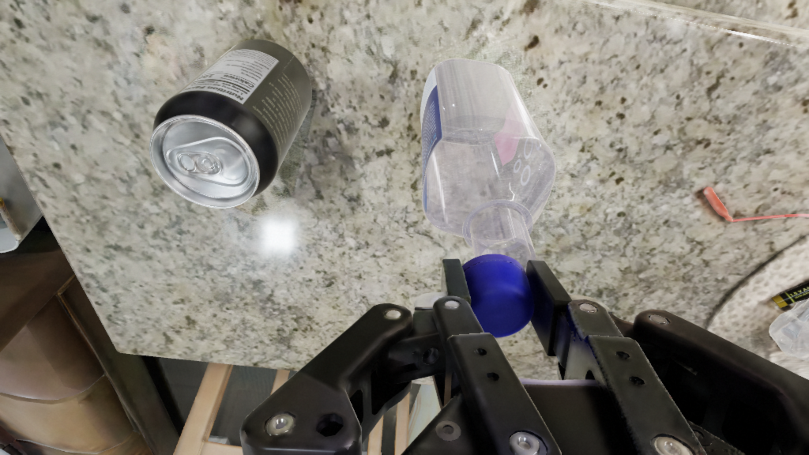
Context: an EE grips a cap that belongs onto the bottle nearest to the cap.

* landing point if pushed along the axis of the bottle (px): (488, 272)
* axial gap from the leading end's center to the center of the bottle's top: 0.0052 m

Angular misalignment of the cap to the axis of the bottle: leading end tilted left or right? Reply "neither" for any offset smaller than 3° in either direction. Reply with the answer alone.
neither

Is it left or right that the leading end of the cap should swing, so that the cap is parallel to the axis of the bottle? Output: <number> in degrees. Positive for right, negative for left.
2
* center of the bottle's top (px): (505, 259)

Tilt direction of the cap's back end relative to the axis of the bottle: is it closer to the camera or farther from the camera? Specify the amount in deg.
5° closer

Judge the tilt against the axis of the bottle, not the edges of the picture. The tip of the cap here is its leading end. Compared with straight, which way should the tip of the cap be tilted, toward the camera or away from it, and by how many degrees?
Toward the camera, 5°
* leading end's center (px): (489, 281)
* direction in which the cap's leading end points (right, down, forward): [0.02, -0.56, 0.83]
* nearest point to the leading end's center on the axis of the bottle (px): (507, 268)

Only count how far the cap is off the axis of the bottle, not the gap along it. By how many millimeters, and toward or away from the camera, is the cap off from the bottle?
5.9 mm away from the camera.
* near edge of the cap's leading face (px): (483, 254)

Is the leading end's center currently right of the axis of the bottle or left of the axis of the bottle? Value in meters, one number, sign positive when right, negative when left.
-0.0082
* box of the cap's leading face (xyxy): [453, 253, 526, 307]
